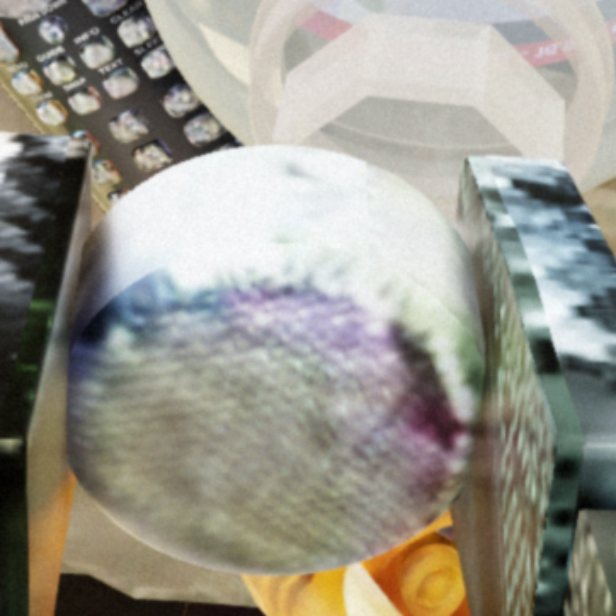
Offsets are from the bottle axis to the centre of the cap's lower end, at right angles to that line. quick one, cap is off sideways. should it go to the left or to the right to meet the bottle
to the right
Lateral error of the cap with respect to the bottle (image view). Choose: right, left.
Left
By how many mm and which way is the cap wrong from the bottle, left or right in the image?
8 mm left
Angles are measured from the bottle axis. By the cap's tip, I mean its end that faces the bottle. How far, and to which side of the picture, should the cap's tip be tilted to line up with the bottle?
7° to the right
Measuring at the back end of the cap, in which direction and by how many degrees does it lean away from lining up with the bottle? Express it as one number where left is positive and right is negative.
-7°
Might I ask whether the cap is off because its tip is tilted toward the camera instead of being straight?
No
